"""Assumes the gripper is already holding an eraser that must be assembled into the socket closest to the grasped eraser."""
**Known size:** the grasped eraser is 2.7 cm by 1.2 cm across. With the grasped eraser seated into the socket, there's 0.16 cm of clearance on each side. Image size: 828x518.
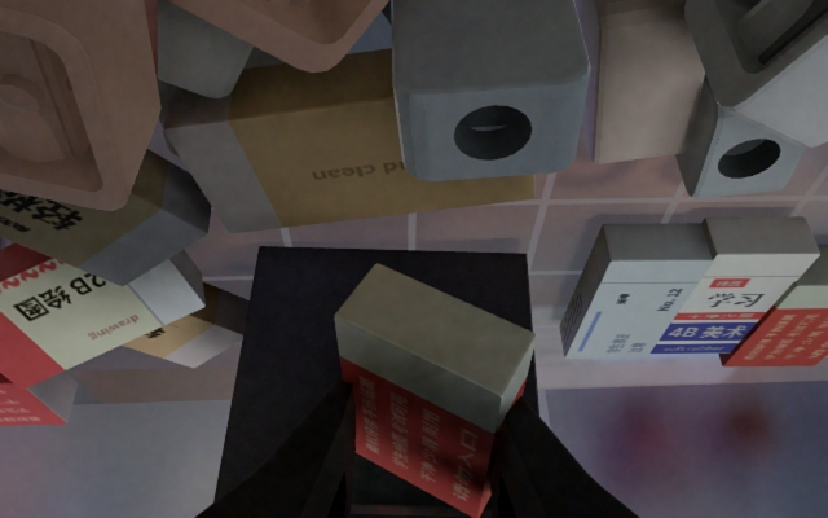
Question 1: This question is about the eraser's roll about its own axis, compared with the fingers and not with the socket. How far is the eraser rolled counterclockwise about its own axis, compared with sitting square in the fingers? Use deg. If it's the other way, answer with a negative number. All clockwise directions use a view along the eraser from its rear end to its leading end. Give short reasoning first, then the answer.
Across its leading end, its midline runs from (367, 426) to (492, 493)
Square in the fingers, that would run from (357, 457) to (499, 460)
So it's rolled about 28° clockwise
=> -28

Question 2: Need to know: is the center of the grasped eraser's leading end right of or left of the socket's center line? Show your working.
Leading end at (428, 459), socket at (423, 466)
Gap along the axis ≈ 4.1 mm
Pushed straight in, it lands at (427, 465)
Its miss has a component of 4.0 px right
Scale that way ≈ 5.14 px/mm
Offset = 4.0 / 5.14 = 0.8 mm
=> Right

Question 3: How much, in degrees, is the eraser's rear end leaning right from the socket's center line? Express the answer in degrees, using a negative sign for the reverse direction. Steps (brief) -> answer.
Leading end at (428, 459)
30 mm back along its center line: (431, 375)
If it were straight, that would be at (434, 397)
The difference has a component of 4.0 px left
At about 6.42 px/mm, that's 4.0 / 6.42 = 0.6 mm
Its rear end leans asin(0.6 / 30) = 1° that way, so its leading end points right
=> -1

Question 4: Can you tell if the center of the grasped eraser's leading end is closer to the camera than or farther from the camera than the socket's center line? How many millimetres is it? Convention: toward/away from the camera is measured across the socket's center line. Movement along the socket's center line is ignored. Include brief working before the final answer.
Leading end at (428, 459), socket at (423, 466)
Gap along the axis ≈ 4.1 mm
Pushed straight in, it lands at (427, 465)
Its miss has a component of 1.0 px farther from the camera
Scale that way ≈ 5.11 px/mm
Offset = 1.0 / 5.11 = 0.2 mm
=> 0.2 mm farther

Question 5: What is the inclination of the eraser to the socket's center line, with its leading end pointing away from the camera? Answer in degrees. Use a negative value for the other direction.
-7

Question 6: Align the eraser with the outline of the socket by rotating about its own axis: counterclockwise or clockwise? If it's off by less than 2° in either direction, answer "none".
Counterclockwise

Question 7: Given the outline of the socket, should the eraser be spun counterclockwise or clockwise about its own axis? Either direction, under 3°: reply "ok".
Counterclockwise
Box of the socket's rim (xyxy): [342, 426, 502, 508]
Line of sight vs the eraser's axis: 25°
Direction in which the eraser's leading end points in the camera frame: [0.00, 0.65, 0.76]
